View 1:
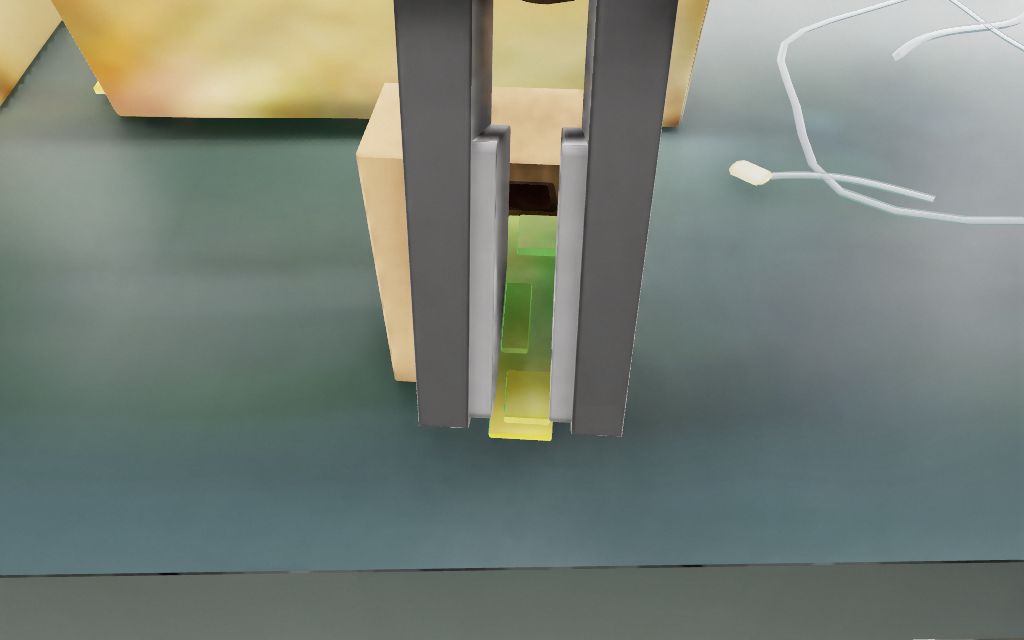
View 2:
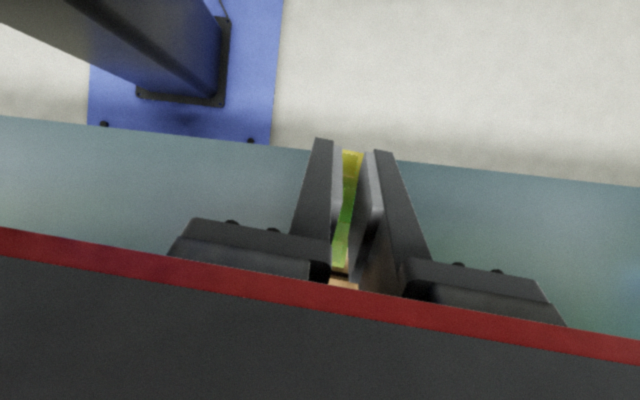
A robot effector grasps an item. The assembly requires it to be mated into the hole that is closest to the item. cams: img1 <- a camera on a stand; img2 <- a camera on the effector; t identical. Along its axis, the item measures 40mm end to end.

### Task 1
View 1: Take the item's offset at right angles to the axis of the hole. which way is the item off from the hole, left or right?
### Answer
right

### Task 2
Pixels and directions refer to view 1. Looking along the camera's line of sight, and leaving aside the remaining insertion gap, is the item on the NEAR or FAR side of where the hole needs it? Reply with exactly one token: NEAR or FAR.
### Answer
FAR

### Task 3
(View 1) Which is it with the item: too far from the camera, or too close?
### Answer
Too far from the camera, 2.5 mm.

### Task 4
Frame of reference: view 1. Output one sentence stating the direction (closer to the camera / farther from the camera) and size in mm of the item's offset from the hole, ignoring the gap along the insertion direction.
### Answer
The item is 2.5 mm farther from the camera.

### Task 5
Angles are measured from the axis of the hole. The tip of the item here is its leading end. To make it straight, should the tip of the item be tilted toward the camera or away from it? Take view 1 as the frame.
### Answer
The tip should be tilted 12° away from the camera.

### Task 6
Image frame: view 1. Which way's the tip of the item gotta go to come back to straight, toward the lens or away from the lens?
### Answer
Away

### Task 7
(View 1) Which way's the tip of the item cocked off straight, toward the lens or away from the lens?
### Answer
Toward
